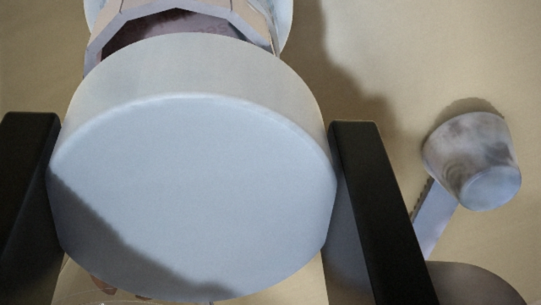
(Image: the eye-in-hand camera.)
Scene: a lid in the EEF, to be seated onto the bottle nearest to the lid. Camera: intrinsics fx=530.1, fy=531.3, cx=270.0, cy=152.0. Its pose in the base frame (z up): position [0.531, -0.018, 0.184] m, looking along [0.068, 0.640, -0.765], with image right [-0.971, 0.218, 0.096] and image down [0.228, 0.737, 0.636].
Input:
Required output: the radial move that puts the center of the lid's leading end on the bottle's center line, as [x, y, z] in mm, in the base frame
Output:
[2.3, -2.5, 0.0]

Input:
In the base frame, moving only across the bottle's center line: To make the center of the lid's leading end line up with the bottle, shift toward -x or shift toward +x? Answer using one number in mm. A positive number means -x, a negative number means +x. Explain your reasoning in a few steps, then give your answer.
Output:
Move to the right ≈ -3.0 mm, along [-0.94, 0.34, 0.00]
Move further from the camera ≈ -1.6 mm, along [0.34, 0.94, 0.00]
x: -3.0 × -0.94 + -1.6 × 0.34 = 2.3 mm
Answer: -2.3

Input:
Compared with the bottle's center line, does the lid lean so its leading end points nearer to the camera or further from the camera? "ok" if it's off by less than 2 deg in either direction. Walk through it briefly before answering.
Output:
Leading end at (198, 147)
10 mm back along its center line: (196, 186)
If it were straight, that would be at (197, 186)
The difference has a component of 0.1 px nearer to the camera
At about 4.58 px/mm, that's 0.1 / 4.58 = 0.0 mm
Its rear end leans asin(0.0 / 10) = 0° that way
Answer: ok

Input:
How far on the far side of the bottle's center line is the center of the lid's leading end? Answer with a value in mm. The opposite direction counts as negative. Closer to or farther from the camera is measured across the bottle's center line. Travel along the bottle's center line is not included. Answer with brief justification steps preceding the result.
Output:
Leading end at (198, 147), bottle at (183, 92)
Gap along the axis ≈ 14.9 mm
Pushed straight on, it lands at (199, 99)
Its miss has a component of 6.8 px further from the camera
Scale that way ≈ 4.31 px/mm
Offset = 6.8 / 4.31 = 1.6 mm
Answer: 1.6

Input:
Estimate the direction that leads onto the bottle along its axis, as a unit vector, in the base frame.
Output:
[0.00, 0.00, -1.00]

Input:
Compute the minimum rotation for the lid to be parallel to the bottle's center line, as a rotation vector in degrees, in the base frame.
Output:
[-1, -1, 0]
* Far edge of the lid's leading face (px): (194, 233)
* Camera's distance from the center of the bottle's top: 10.5 cm
